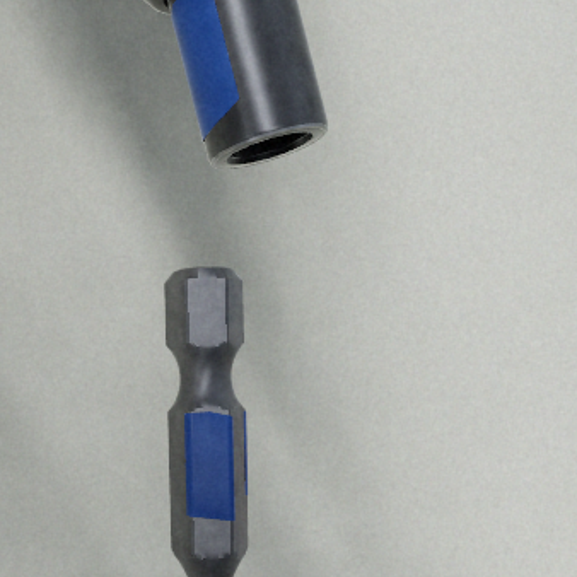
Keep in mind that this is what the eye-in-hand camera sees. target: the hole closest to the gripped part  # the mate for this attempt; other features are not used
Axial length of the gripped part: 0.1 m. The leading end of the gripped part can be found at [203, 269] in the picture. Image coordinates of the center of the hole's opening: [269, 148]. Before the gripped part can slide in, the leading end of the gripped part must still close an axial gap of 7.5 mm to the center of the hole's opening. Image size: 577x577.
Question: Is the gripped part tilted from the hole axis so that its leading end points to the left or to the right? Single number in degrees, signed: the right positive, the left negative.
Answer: 13.0
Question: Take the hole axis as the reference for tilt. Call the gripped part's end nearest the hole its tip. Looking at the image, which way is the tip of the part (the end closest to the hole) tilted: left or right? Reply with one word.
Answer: right
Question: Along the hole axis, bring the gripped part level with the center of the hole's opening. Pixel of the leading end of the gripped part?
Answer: [182, 188]
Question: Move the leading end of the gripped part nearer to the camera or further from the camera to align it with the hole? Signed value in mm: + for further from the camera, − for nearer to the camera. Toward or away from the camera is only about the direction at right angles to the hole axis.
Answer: -5.7
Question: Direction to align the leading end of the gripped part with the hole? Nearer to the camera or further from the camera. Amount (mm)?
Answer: nearer, 5.7 mm
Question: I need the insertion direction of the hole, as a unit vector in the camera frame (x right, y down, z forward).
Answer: [-0.25, -0.97, -0.04]
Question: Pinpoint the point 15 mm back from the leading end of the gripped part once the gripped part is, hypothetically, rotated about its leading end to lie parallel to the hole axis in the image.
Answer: [244, 430]
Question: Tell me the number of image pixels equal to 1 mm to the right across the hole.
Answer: 12.2
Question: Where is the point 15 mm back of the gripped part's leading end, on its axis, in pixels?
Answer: [207, 435]
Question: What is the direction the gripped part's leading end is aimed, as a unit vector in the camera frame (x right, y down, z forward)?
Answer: [-0.03, -1.00, -0.08]
